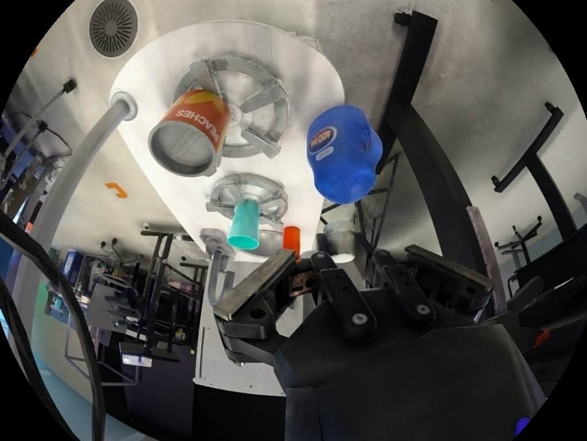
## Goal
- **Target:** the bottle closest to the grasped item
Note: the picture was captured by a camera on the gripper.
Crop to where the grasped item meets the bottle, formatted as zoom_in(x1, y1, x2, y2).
zoom_in(290, 160, 390, 260)
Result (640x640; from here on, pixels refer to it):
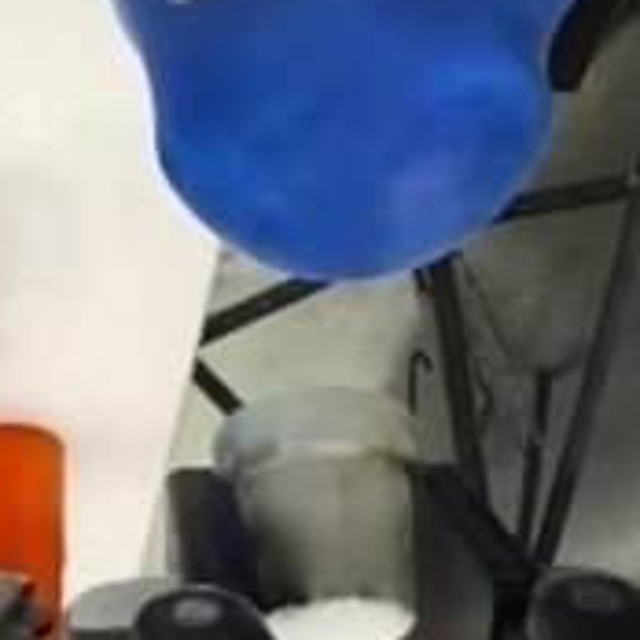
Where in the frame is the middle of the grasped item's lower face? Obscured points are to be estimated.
[314, 438]
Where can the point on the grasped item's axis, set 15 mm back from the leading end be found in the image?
[325, 552]
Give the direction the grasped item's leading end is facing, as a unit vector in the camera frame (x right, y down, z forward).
[0.01, -0.86, 0.51]
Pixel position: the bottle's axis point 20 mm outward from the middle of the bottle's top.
[407, 380]
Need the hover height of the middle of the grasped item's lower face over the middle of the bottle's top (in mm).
23
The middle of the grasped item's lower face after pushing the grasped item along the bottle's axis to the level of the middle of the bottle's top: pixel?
[299, 281]
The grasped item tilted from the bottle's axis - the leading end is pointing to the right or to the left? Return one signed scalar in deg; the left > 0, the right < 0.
1
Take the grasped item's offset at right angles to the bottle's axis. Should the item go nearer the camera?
Yes
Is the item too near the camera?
No
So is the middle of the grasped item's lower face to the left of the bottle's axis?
Yes
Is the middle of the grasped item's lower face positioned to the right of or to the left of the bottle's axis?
Left
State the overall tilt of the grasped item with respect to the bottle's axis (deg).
1
